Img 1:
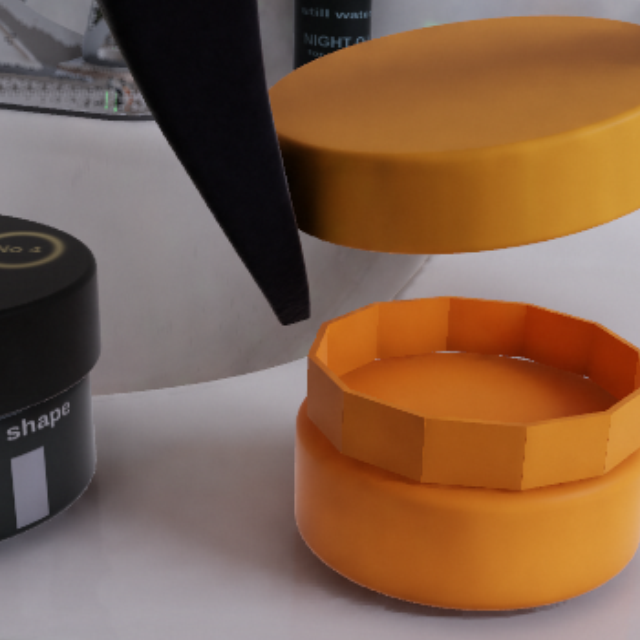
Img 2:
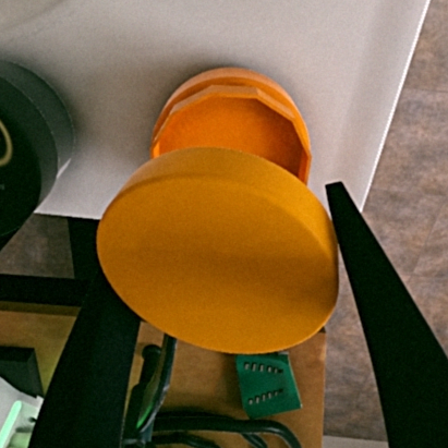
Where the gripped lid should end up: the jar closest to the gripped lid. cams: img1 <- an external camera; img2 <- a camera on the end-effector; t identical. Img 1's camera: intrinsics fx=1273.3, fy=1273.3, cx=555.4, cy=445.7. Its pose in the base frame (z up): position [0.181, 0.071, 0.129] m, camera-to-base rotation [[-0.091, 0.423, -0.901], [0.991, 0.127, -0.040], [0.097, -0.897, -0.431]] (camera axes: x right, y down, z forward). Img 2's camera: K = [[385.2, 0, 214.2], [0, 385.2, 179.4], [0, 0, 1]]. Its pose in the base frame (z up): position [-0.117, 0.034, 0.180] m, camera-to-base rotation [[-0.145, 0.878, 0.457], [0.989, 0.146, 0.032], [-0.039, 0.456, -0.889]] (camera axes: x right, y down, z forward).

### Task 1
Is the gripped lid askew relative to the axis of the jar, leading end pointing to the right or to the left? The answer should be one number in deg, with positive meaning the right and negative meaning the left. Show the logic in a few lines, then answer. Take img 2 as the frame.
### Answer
Leading end at (221, 243)
10 mm back along its center line: (214, 264)
If it were straight, that would be at (220, 262)
The difference has a component of 6.5 px to the left
At about 3.22 px/mm, that's 6.5 / 3.22 = 2.0 mm
Its back end leans asin(2.0 / 10) = 12° that way, so its leading end points to the right
Answer: 12
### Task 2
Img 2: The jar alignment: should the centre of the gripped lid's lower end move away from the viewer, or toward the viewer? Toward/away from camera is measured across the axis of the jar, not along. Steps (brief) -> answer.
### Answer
Img 2: leading end at (221, 243), jar at (229, 172)
Img 1: leading end at (485, 166), jar at (482, 352)
Let g be the gap along the axis, d the offset away from img 2's camera, and s the offset to the right in img 2
s ≈ -2.2 mm
In img 2 it looks 23.6 mm out along the axis: 0.44 g + 0.9 d + 0.01 s = 23.6
In img 1 it looks 32.5 mm out along the axis: 0.93 g - 0.37 d + 0.01 s = 32.5
Solving: g = 38.0 mm, d = 7.7 mm
Answer: toward
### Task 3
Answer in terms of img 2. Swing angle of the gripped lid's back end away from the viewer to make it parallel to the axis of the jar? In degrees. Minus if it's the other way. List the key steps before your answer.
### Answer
Leading end at (221, 243)
10 mm back along its center line: (214, 264)
If it were straight, that would be at (220, 262)
The difference has a component of 3.1 px away from the viewer
At about 2.55 px/mm, that's 3.1 / 2.55 = 1.2 mm
Its back end leans asin(1.2 / 10) = 7° that way, so its leading end points toward the viewer
Answer: -7
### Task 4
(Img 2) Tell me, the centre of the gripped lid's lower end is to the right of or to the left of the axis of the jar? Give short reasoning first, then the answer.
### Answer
Leading end at (221, 243), jar at (229, 172)
Gap along the axis ≈ 38.0 mm
Pushed straight on, it lands at (223, 188)
Its miss has a component of 5.4 px to the left
Scale that way ≈ 2.41 px/mm
Offset = 5.4 / 2.41 = 2.2 mm
Answer: left
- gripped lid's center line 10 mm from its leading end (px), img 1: (478, 111)
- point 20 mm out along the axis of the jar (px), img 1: (490, 253)
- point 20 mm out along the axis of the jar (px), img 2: (229, 196)
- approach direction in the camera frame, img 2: [0.04, -0.46, 0.89]
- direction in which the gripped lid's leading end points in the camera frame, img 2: [0.24, -0.55, 0.80]
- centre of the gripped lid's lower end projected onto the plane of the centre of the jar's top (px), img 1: (470, 367)
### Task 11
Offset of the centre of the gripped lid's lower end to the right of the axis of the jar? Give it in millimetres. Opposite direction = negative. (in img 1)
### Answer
-2.1
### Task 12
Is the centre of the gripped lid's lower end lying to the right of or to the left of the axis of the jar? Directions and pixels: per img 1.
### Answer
left
